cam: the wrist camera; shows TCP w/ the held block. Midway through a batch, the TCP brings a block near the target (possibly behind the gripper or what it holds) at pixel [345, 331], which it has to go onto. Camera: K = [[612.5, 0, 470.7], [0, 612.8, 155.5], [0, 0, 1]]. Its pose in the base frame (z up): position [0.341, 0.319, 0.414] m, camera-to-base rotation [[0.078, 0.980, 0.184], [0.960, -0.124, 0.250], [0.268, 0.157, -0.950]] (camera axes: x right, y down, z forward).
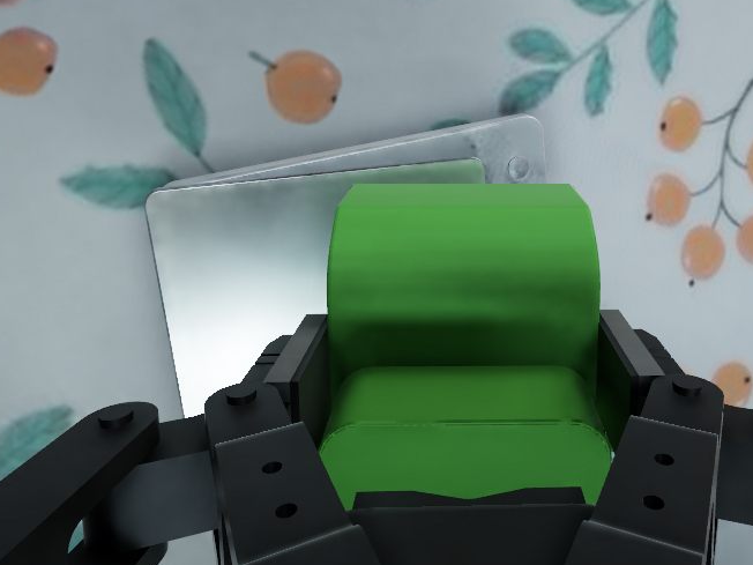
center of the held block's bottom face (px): (462, 288)
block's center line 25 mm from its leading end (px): (463, 327)
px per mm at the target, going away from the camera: 3.0
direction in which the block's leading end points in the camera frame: [-0.02, -0.18, 0.98]
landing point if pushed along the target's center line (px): (450, 271)
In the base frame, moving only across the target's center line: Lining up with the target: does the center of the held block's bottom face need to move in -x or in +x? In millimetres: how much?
13.0 mm +x
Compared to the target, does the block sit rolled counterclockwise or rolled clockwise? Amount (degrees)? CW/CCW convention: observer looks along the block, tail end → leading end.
5° clockwise
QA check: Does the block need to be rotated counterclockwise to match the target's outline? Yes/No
Yes
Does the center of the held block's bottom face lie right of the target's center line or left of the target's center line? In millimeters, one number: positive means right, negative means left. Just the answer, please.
36.4
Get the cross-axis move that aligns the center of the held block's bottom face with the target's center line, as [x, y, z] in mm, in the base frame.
[13.0, -34.2, 0.0]
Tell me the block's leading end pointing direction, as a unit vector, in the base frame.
[0.01, 0.25, -0.97]
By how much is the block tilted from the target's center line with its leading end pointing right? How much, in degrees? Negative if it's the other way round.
14
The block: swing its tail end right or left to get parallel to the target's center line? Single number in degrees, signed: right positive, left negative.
14
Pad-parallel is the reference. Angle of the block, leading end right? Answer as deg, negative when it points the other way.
0
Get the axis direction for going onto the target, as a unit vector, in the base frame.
[0.00, 0.00, -1.00]
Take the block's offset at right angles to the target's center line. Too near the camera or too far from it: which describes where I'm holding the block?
Too near the camera.
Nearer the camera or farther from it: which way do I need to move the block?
Farther from it.
